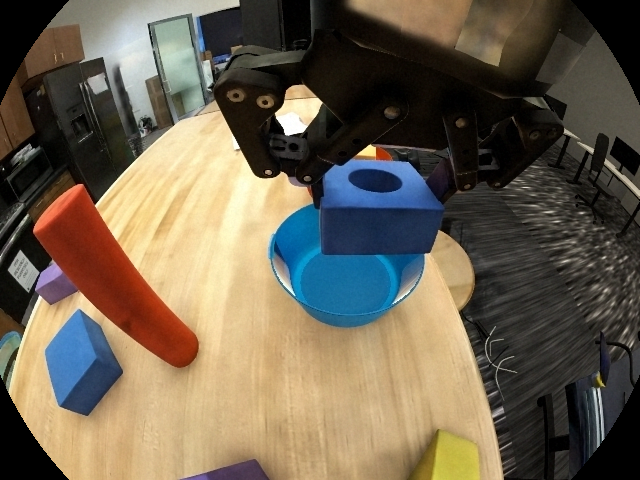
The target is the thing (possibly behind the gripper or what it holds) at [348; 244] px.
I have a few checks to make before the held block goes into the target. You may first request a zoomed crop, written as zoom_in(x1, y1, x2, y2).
zoom_in(250, 110, 520, 380)
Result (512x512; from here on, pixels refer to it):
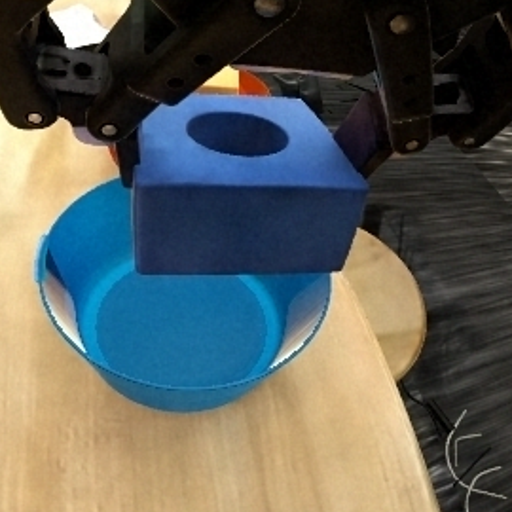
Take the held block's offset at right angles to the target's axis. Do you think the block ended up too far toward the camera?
No
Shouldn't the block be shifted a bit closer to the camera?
Yes
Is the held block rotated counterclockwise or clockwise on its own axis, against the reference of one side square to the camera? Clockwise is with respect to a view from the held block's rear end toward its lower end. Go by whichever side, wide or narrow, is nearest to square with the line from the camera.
counterclockwise
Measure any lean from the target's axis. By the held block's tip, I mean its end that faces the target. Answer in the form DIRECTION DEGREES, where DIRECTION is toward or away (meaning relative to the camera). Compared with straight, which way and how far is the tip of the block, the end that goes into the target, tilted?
toward 7
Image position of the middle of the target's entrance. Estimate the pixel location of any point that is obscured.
[187, 255]
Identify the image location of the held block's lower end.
[225, 213]
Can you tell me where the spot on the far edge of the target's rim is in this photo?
[199, 170]
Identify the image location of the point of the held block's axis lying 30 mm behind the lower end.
[234, 147]
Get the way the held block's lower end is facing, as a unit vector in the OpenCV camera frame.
[0.01, 0.78, 0.63]
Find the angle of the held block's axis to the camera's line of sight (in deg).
56 deg
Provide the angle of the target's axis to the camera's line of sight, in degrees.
43 deg
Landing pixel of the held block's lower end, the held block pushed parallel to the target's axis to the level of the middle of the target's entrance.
[223, 233]
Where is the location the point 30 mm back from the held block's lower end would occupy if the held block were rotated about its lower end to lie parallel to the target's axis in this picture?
[233, 151]
